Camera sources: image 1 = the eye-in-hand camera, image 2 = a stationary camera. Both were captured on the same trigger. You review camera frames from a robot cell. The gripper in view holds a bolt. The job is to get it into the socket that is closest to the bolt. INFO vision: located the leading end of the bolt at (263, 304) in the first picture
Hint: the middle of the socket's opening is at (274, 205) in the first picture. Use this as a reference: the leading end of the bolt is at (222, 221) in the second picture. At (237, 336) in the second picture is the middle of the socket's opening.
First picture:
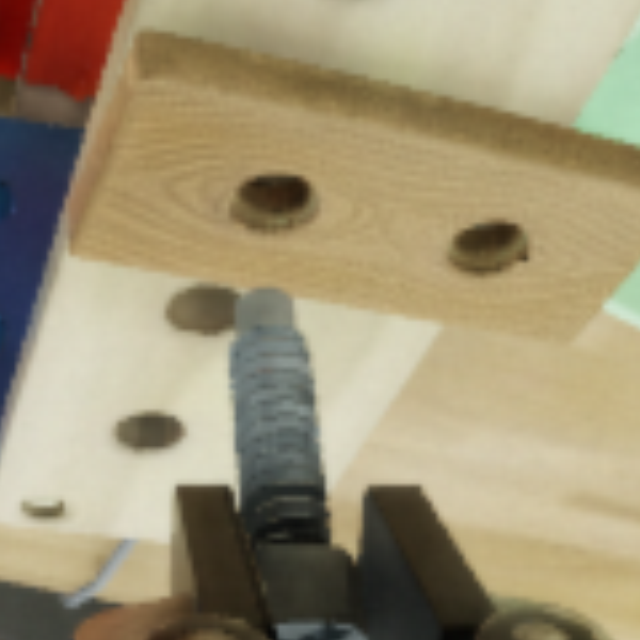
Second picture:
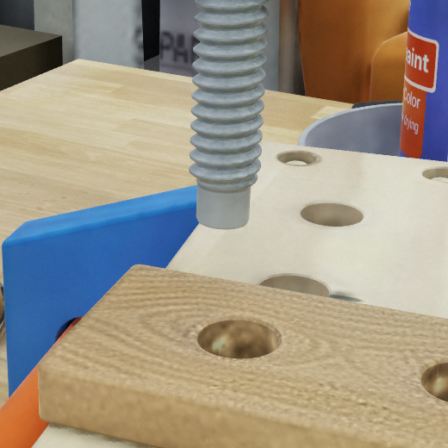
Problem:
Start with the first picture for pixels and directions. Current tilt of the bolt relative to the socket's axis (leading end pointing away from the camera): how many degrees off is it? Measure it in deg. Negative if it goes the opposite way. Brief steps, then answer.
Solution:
If it were straight, the bolt would be seen about 53° from end-on
It's seen about 52° from end-on
Its rear end leans 53 - 52 = 1° closer to the camera, so its leading end points farther from the camera
So: 1
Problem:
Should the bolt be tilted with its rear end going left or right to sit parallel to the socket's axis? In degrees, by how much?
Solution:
1° left
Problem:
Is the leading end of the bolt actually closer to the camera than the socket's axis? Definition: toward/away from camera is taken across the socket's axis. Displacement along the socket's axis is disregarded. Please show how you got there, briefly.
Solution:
The first picture: leading end at (263, 304), socket at (274, 205)
The second picture: leading end at (222, 221), socket at (237, 336)
Let g be the gap along the axis, d the offset away from the first picture's camera, and s the offset to the right in the first picture
s ≈ -2.7 mm
In the first picture it looks 13.3 mm out along the axis: 0.76 g + 0.66 d + 0.01 s = 13.3
In the second picture it looks 17.9 mm out along the axis: 0.88 g - 0.47 d + 0.06 s = 17.9
Solving: g = 19.4 mm, d = -2.1 mm
So: Yes
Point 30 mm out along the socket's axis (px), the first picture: (289, 374)
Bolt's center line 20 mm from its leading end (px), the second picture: (227, 100)
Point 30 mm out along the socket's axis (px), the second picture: (242, 163)
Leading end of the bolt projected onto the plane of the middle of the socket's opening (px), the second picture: (220, 330)
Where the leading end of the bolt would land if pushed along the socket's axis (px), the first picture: (255, 198)
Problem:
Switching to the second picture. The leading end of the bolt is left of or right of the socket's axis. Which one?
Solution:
Left
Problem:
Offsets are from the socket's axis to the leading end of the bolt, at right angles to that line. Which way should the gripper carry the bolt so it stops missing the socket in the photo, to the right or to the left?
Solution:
It should carry it to the right.
